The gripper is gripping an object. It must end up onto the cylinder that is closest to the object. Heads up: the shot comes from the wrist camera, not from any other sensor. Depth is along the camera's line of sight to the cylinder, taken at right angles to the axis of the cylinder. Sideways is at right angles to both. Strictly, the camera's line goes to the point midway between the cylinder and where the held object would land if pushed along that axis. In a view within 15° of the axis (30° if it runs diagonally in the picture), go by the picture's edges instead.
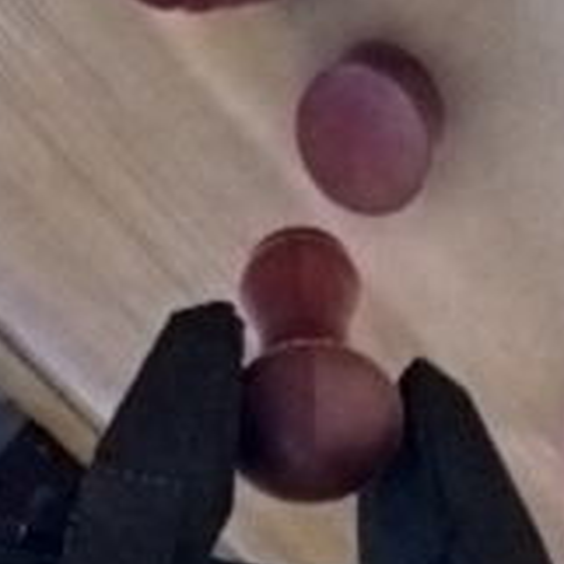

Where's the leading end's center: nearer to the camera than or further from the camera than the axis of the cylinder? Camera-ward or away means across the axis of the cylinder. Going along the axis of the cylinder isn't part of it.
further
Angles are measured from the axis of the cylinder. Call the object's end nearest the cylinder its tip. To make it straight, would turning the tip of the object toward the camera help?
Yes
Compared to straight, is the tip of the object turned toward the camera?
No
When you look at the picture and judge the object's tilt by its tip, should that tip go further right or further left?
The tip should go further right.
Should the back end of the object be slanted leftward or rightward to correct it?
It should be slanted leftward.
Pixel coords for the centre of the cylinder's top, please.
(358, 146)
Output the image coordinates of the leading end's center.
(298, 272)
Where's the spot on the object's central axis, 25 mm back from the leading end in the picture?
(305, 342)
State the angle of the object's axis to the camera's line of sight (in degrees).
31.0
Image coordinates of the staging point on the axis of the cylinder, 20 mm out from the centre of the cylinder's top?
(331, 188)
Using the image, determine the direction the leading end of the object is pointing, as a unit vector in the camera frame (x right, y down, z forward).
[-0.07, -0.48, 0.88]
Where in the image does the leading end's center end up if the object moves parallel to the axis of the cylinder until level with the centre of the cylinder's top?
(351, 186)
